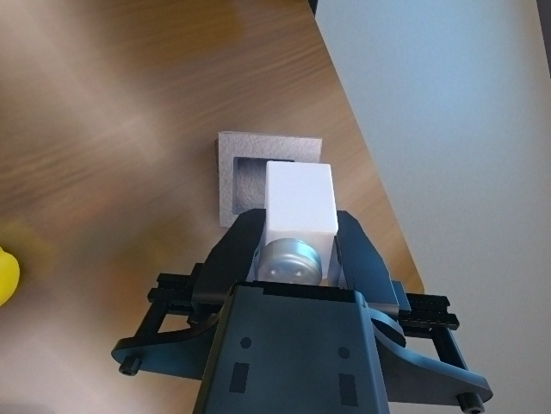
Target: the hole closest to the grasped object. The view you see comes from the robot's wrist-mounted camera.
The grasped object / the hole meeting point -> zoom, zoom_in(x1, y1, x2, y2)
zoom_in(210, 100, 430, 320)
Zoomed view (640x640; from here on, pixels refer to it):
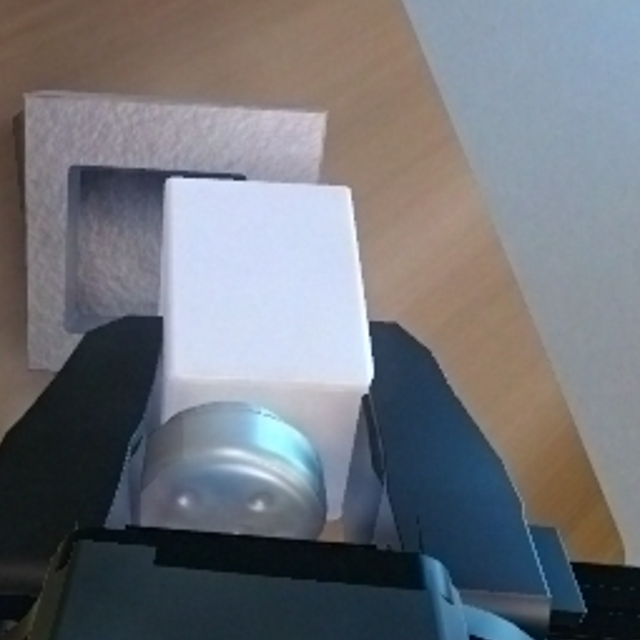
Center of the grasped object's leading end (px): (248, 257)
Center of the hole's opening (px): (152, 256)
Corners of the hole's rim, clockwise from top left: (64, 163), (247, 174), (234, 344), (64, 332)
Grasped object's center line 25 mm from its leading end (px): (250, 333)
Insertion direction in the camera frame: [0.05, -0.31, 0.95]
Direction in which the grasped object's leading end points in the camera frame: [0.05, -0.58, 0.81]
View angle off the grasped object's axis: 31.7°

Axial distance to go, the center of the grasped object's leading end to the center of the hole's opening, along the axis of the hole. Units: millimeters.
Unclear from nearly end-on: probably 0 to 13 mm. A side view would settle it.
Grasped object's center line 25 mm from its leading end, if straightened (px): (251, 292)
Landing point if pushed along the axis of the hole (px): (247, 249)

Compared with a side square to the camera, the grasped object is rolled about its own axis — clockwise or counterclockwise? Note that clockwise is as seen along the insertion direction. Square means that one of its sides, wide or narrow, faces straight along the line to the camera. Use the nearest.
Clockwise

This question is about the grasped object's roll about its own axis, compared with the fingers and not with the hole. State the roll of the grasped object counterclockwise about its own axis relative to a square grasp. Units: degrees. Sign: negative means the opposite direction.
-2.0

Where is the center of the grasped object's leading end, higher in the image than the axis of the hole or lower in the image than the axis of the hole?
Higher

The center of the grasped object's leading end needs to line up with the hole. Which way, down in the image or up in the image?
Down

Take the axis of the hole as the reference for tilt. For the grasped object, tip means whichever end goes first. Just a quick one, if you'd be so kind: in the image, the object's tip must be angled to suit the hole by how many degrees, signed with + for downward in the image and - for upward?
+17.9°
